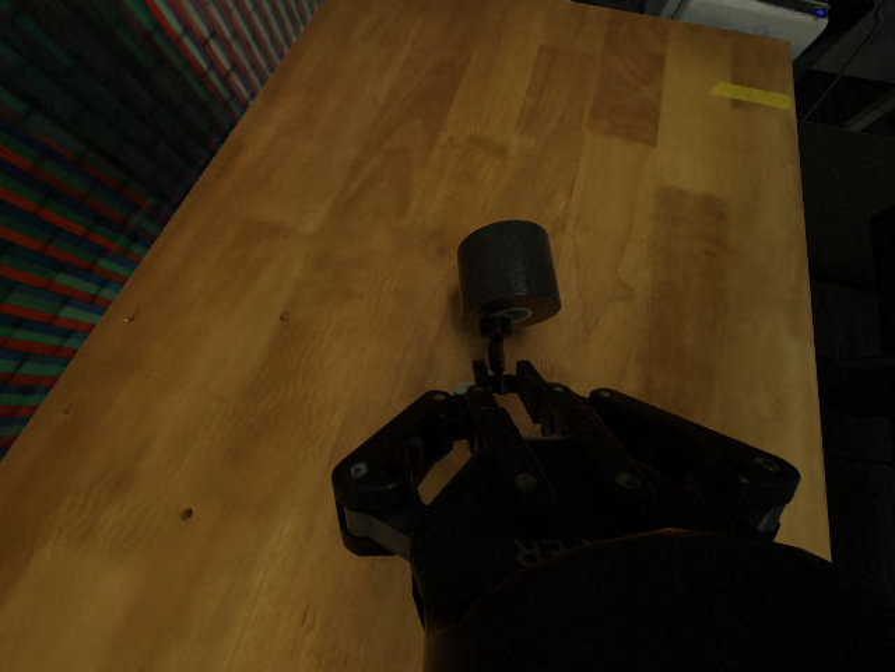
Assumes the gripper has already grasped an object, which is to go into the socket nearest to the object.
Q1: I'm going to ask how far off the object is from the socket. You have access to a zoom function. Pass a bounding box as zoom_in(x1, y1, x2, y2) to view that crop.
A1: zoom_in(420, 270, 560, 410)
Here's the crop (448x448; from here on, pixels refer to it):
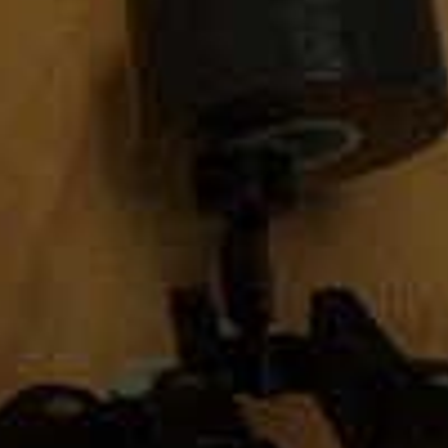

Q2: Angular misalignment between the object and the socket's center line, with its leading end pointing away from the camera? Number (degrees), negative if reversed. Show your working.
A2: If it were straight, the object would be seen about 72° from end-on
It's seen about 71° from end-on
Its tail end leans 72 - 71 = 1° nearer to the camera, so its leading end points further from the camera
Answer: +1

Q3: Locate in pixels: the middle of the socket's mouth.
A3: (290, 147)

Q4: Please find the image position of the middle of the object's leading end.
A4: (241, 162)

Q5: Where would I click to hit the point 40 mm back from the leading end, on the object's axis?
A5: (256, 352)

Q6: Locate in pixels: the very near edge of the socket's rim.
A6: (289, 128)

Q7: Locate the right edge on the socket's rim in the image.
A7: (348, 139)

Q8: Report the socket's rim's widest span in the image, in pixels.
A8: 115 px

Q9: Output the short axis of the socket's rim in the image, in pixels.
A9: 36 px

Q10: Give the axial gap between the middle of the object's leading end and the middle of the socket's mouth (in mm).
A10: 2.5 mm

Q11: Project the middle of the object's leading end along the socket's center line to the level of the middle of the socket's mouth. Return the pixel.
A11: (240, 150)
